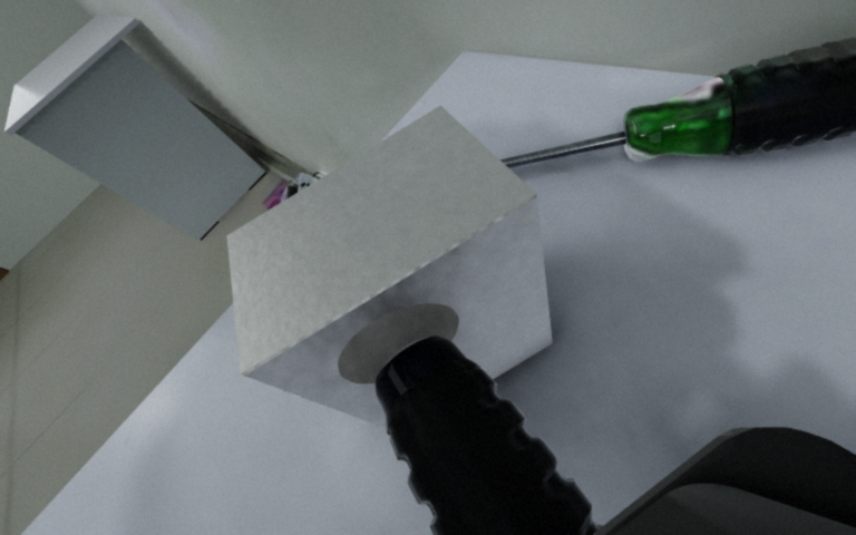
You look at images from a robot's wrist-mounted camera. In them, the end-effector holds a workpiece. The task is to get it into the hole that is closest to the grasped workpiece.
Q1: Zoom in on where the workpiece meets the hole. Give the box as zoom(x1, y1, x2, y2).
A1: zoom(250, 205, 580, 535)
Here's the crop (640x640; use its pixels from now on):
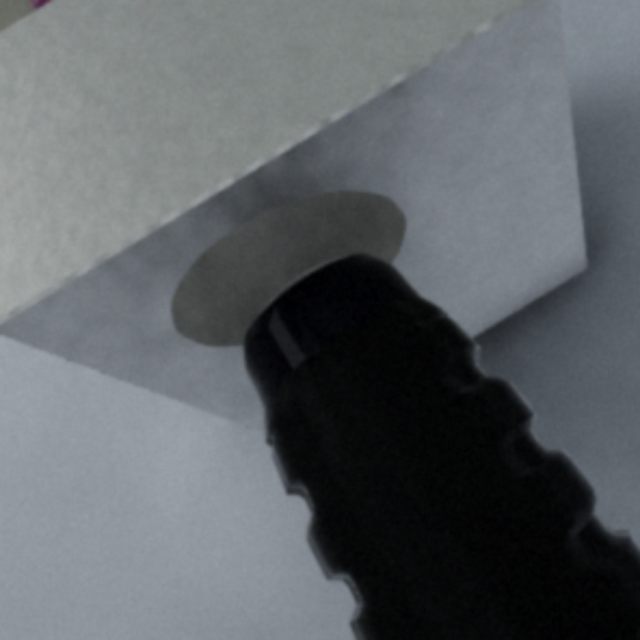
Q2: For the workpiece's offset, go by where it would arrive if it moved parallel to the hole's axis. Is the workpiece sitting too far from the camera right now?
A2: Yes
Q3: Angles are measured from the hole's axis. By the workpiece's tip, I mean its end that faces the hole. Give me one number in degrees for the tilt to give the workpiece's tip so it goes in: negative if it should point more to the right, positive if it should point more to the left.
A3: -8°
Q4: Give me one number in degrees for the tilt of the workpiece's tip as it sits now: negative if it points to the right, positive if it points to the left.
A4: +8°
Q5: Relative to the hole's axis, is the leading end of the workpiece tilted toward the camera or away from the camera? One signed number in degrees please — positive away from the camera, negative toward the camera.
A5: -7
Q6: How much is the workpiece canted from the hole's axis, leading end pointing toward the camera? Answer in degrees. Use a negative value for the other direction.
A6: 7
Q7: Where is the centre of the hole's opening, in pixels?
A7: (295, 275)
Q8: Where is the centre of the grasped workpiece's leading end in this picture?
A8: (304, 290)
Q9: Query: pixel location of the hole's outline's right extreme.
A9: (406, 221)
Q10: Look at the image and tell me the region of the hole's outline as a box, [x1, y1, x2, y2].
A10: [171, 191, 405, 346]
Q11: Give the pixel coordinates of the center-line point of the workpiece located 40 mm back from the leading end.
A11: (462, 535)
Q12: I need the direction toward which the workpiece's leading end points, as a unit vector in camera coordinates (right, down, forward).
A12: [-0.55, -0.68, 0.48]
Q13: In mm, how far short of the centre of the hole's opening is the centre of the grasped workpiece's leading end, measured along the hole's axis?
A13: 1.3 mm
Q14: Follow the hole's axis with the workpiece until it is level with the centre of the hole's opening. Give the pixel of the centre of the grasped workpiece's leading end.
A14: (301, 283)
